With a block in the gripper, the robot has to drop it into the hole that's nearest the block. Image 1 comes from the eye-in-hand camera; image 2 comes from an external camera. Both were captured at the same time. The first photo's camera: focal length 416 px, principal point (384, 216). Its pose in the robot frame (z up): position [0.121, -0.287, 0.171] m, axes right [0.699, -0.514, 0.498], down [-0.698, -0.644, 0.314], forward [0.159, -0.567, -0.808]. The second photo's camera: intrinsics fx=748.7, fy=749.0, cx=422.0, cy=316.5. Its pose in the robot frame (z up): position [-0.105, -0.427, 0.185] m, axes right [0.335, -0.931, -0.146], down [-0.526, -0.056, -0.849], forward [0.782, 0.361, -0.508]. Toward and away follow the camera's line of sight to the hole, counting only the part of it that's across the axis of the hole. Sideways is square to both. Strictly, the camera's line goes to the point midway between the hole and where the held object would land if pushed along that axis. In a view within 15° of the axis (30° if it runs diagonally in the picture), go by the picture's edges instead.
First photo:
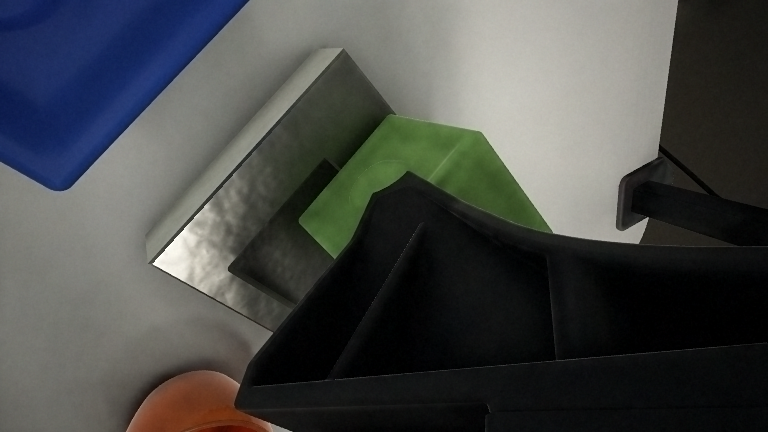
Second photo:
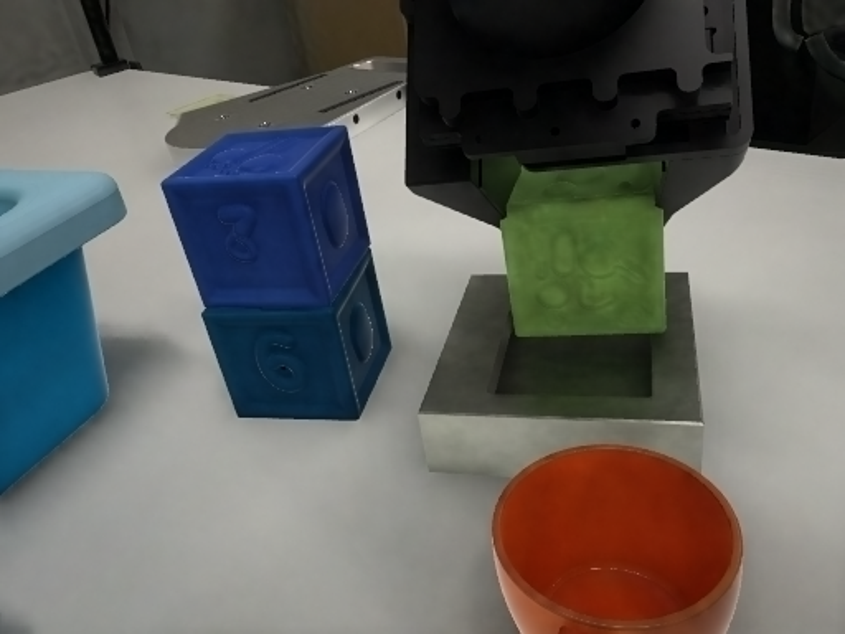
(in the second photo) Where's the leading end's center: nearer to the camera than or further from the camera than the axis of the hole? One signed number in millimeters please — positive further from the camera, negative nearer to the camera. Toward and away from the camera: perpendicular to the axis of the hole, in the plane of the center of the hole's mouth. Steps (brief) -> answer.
The second photo: leading end at (591, 298), hole at (572, 349)
The first photo: leading end at (386, 206), hole at (327, 249)
Let g be the gap along the axis, d the offset away from the second photo's camera, and s the offset to the right in the second photo
s ≈ 7.9 mm
In the second photo it looks 19.6 mm out along the axis: 0.83 g + 0.56 d - 0.01 s = 19.6
In the first photo it looks -29.6 mm across the axis (down is positive): -0.98 d - 0.17 s = -29.6
Solving: g = 4.3 mm, d = 28.8 mm
=> 28.8
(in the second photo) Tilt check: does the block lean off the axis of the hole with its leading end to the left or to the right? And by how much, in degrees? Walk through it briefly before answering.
Leading end at (591, 298)
50 mm back along its center line: (583, 179)
If it were straight, that would be at (587, 179)
The difference has a component of 4.6 px to the left
At about 2.84 px/mm, that's 4.6 / 2.84 = 1.6 mm
Its rear end leans asin(1.6 / 50) = 2° that way, so its leading end points to the right
=> Right, 2 deg
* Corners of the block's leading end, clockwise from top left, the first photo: (389, 110), (460, 195), (383, 288), (295, 219)
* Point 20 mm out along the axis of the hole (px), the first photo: (348, 270)
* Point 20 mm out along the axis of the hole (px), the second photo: (570, 302)
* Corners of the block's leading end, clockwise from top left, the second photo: (531, 268), (661, 262), (666, 335), (515, 338)
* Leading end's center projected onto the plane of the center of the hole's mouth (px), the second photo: (592, 307)
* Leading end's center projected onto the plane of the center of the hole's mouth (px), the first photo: (381, 203)
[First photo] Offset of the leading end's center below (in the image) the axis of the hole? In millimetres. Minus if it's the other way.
-28.9
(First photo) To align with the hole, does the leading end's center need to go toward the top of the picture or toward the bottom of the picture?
Down
